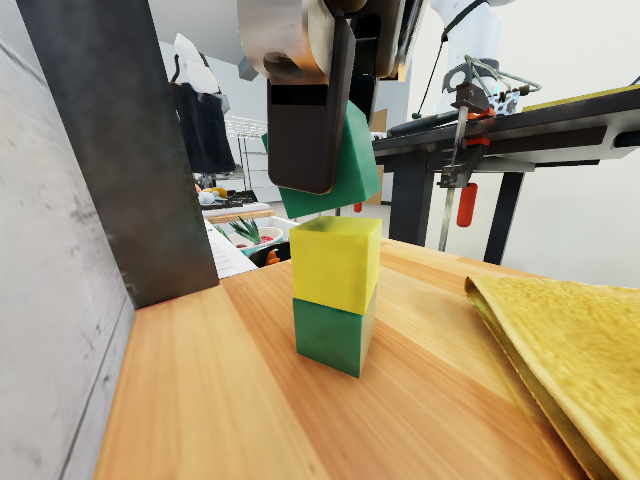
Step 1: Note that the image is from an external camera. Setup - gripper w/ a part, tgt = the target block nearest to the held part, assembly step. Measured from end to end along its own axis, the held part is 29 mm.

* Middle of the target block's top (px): (339, 223)
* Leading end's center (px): (338, 203)
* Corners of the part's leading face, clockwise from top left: (287, 220), (321, 205), (381, 189), (366, 201)
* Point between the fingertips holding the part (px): (325, 184)
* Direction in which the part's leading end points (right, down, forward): [0.28, 0.93, 0.23]
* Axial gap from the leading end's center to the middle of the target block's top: 7.5 mm
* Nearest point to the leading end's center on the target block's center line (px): (339, 204)
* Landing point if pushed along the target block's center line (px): (338, 222)
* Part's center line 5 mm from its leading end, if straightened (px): (338, 190)
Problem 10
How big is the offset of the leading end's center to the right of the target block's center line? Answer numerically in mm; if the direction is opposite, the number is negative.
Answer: -0.4
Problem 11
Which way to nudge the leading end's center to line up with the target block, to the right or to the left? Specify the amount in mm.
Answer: Right, 0.4 mm
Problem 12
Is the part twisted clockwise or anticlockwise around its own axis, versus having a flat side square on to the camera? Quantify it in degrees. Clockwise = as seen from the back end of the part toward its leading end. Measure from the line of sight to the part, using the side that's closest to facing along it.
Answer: Clockwise, 22 degrees
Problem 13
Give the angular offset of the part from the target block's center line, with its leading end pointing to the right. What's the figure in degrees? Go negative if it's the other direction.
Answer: 15
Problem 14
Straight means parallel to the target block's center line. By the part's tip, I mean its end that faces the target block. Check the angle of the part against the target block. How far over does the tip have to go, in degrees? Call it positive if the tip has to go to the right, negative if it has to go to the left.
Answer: -15°
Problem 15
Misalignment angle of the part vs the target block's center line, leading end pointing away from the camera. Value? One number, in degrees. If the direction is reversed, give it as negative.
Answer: -2
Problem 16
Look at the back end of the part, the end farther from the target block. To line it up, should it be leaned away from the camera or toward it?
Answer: Toward it
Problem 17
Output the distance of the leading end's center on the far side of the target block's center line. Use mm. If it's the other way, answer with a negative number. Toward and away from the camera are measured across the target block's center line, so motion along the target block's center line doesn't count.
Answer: 0.7
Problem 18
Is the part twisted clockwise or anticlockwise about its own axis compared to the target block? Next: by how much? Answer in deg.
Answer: Clockwise, 1 degree
